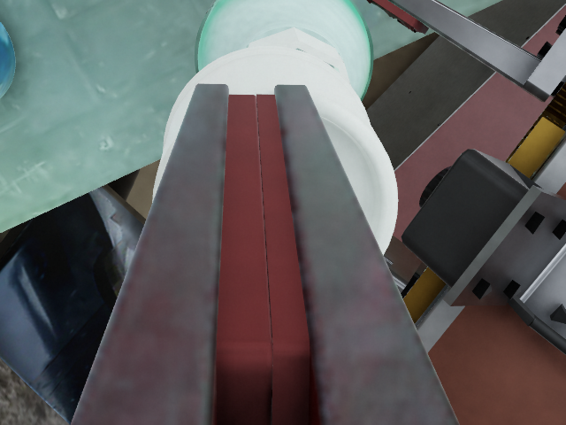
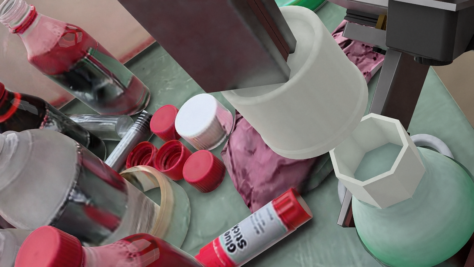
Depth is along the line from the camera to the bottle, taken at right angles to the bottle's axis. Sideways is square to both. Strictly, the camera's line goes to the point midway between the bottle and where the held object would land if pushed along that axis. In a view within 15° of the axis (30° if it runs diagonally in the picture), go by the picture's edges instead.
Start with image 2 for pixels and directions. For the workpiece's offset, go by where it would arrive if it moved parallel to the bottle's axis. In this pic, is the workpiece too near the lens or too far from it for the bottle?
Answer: Too near

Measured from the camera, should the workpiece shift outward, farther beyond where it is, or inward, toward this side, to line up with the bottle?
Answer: Outward

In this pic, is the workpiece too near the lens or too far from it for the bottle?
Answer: Too near

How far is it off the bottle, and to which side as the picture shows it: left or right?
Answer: 4.8 mm to the left
